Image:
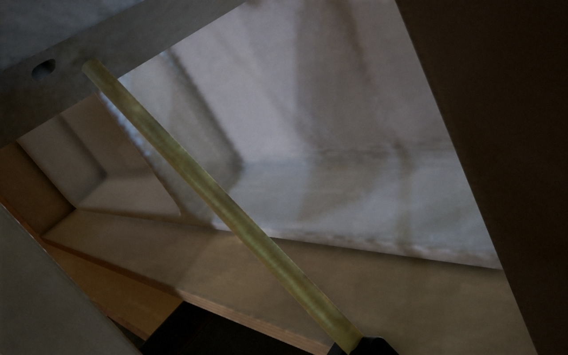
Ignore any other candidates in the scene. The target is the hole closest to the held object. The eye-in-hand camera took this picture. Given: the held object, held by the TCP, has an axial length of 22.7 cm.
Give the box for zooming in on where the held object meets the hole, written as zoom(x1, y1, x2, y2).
zoom(10, 0, 220, 210)
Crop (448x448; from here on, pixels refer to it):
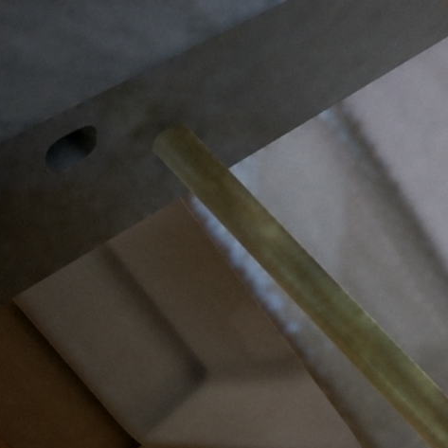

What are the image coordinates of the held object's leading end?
(168, 136)

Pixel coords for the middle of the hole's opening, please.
(71, 149)

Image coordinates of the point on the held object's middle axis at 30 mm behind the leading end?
(363, 342)

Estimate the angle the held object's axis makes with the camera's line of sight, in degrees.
71°

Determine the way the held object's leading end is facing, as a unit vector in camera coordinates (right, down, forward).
[-0.67, -0.73, -0.12]

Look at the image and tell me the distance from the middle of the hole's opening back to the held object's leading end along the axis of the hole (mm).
2 mm

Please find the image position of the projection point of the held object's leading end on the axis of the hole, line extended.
(83, 161)

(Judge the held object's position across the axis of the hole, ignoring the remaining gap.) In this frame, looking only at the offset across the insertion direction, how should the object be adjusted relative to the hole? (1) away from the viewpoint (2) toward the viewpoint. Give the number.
2

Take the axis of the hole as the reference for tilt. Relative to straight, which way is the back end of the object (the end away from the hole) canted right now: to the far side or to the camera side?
Far side
